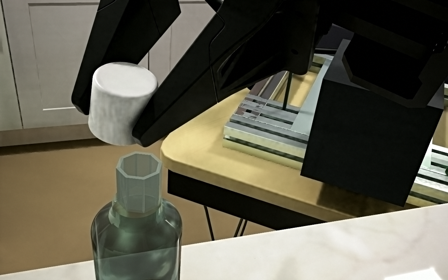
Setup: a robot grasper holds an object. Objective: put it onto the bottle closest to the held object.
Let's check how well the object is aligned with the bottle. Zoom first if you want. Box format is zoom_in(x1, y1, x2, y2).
zoom_in(30, 40, 190, 200)
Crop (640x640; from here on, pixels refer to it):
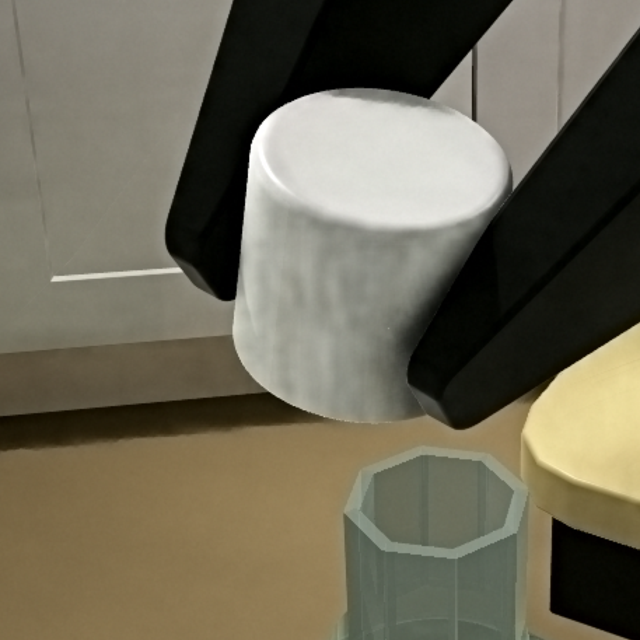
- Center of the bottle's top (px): (437, 500)
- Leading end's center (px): (360, 342)
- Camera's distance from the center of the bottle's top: 19.3 cm
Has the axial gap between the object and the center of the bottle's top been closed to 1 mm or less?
No
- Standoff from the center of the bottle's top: 17 mm
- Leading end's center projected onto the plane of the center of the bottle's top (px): (365, 484)
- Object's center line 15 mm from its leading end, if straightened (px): (355, 201)
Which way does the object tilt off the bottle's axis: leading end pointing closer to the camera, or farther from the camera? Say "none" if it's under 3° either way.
Farther
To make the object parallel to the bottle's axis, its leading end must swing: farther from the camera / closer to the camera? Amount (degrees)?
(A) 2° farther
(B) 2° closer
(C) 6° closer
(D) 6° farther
C
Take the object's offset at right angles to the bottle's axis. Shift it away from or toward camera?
Toward
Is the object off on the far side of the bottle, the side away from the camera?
Yes
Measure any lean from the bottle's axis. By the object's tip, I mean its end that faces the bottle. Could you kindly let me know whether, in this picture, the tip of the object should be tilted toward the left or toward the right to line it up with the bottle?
The tip should be tilted toward the right.
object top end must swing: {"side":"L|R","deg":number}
{"side":"L","deg":7}
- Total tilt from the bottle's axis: 9°
